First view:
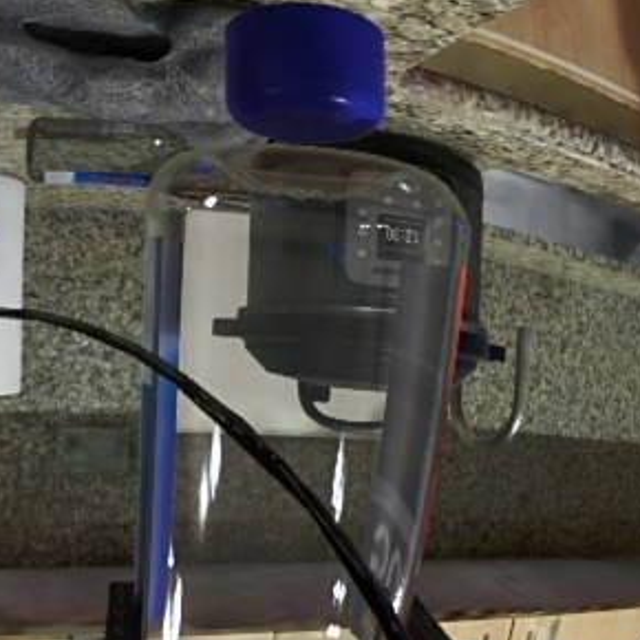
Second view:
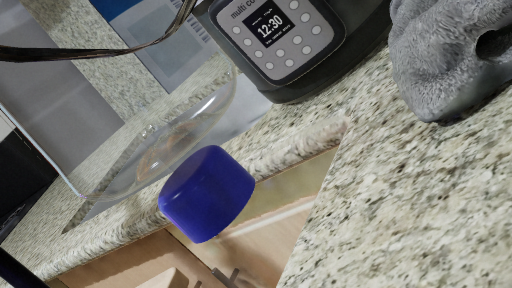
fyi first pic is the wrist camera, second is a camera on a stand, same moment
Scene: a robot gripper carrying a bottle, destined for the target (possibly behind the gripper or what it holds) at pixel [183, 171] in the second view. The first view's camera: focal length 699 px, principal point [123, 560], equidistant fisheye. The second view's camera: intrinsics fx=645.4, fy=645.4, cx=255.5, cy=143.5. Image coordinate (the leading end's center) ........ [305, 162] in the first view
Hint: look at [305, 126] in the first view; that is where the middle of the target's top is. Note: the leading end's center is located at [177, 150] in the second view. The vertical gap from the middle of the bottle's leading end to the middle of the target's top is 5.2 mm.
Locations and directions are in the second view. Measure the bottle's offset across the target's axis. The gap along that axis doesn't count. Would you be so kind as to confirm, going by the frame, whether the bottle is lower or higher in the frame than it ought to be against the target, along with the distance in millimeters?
Higher, 4.2 mm
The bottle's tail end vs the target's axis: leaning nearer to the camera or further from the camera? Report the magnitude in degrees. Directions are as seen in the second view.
6° further
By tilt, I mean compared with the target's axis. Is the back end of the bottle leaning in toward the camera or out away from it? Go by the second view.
away
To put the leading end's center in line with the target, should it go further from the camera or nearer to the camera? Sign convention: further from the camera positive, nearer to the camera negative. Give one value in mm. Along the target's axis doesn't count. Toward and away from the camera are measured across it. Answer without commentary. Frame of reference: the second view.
-7.2
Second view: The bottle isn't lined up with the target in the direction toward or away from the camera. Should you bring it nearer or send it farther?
Nearer
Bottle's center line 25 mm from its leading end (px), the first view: [299, 281]
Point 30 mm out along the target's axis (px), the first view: [303, 275]
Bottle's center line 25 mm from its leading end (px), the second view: [130, 95]
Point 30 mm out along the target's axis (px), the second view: [119, 111]
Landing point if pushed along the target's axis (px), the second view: [188, 159]
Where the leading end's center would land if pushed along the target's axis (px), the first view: [305, 139]
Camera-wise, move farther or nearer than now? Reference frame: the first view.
Nearer
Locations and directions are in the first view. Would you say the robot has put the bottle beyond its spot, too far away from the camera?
Yes
